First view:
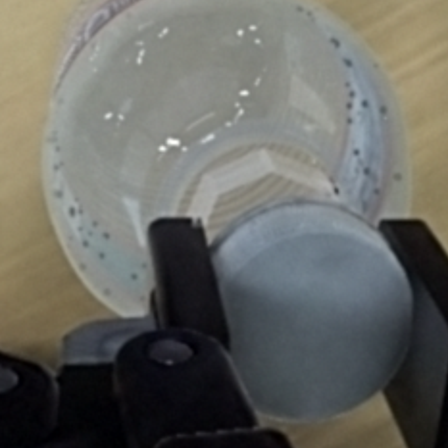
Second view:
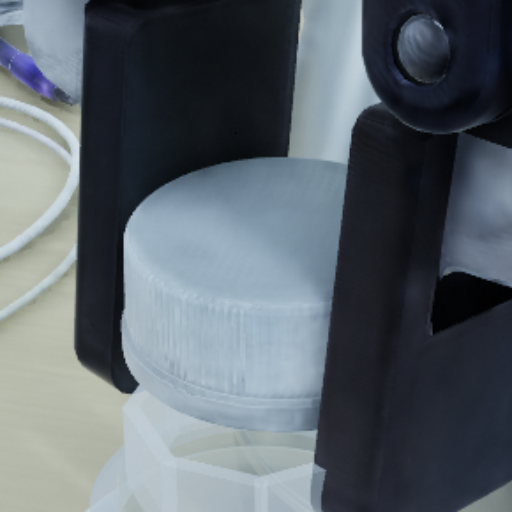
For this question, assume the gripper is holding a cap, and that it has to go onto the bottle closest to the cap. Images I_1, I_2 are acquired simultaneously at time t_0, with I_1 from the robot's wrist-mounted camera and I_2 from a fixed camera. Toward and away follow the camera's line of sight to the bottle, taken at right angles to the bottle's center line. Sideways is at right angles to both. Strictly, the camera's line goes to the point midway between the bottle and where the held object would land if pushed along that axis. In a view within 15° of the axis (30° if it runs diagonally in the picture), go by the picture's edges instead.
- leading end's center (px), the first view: (295, 297)
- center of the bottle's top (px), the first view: (270, 246)
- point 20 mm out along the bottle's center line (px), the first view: (296, 293)
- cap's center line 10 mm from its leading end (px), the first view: (309, 322)
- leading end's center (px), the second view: (280, 340)
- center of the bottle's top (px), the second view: (256, 404)
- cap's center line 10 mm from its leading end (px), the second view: (279, 244)
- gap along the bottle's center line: 2 mm
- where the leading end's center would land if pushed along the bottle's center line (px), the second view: (280, 358)
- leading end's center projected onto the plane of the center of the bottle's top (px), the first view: (293, 292)
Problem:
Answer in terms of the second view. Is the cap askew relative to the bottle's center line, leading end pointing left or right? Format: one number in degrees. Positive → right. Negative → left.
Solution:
0
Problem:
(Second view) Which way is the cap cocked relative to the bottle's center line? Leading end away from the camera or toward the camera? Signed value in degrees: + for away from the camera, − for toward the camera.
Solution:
0
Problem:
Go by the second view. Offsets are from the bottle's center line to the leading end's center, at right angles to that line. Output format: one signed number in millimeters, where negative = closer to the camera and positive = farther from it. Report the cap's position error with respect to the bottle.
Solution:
7
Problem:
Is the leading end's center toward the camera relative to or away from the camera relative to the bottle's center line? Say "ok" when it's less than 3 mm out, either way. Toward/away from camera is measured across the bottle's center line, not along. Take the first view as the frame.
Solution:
away
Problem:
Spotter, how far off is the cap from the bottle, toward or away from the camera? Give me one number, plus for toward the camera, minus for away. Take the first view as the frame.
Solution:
-8 mm
